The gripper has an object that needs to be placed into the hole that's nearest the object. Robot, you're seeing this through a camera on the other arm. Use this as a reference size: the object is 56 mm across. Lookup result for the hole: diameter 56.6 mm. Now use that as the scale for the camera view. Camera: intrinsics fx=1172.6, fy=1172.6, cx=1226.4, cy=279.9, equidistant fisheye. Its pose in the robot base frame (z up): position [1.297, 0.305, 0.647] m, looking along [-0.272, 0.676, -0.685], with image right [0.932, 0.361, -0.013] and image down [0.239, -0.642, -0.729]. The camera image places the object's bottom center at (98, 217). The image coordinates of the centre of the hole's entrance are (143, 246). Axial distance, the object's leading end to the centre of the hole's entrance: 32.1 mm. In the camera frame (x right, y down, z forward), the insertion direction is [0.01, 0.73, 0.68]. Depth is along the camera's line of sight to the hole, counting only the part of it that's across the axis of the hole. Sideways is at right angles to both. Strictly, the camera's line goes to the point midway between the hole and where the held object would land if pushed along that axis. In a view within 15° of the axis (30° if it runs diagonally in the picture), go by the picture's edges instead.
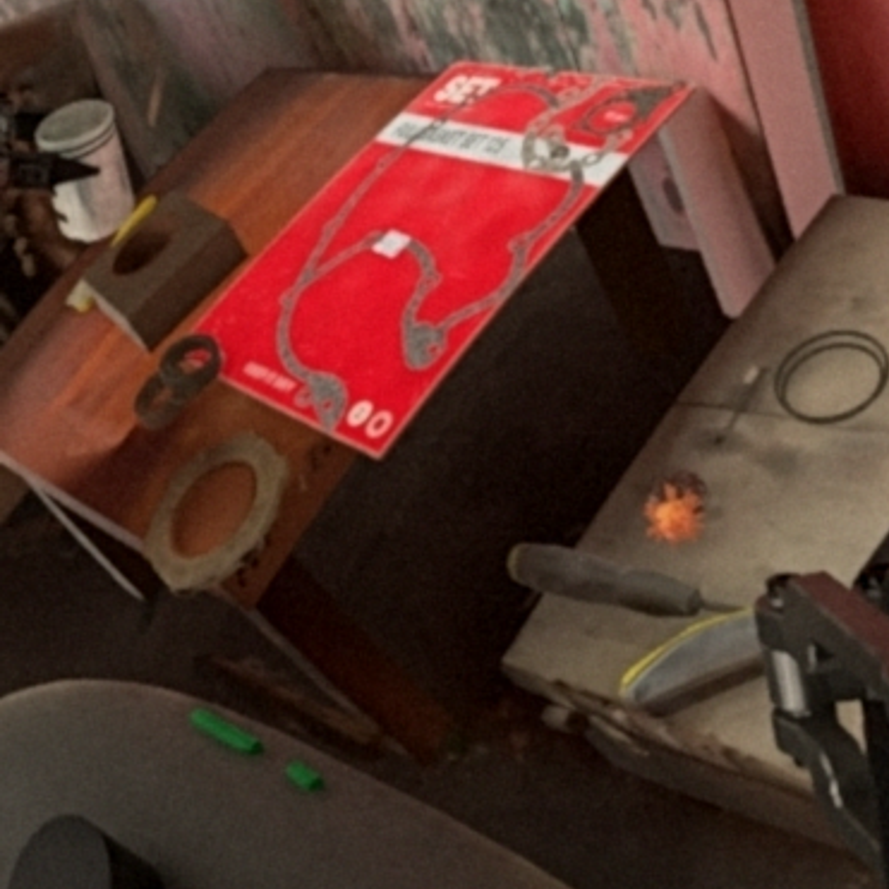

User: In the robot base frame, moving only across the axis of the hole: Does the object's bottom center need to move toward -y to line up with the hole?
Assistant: no
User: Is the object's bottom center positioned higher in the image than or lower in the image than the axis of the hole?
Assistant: lower
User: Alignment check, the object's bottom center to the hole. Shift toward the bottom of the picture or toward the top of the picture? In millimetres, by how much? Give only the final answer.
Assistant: 16.5 mm up
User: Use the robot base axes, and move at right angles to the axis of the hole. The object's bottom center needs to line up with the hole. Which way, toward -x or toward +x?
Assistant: +x
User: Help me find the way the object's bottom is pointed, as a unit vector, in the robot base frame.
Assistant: [-0.17, -0.25, -0.95]
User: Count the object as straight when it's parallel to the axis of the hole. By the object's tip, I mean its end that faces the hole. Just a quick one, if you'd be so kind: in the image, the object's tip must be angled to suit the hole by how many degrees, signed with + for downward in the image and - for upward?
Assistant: -15.6°
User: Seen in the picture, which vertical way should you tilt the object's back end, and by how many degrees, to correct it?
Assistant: Down, 15.6°
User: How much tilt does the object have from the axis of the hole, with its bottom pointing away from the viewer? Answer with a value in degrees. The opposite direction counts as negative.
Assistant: 7.9
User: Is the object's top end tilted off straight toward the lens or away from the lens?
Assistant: Toward the lens, 7.9 degrees.
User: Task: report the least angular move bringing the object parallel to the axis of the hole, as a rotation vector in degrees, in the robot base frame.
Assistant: [14, -10, 0]
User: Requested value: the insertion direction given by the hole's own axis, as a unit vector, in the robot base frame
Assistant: [0.00, 0.00, -1.00]
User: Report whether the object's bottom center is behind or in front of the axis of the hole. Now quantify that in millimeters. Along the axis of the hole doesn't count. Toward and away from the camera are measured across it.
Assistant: Hard to tell from this view: somewhere between 1.0 mm behind and 19.0 mm behind. I'd look again from closer, or from another side.
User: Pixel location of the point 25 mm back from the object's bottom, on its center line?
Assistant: (89, 183)
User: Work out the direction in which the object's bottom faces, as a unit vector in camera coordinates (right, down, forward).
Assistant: [-0.23, 0.81, 0.53]
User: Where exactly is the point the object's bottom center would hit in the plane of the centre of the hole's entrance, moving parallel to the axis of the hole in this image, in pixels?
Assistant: (121, 254)
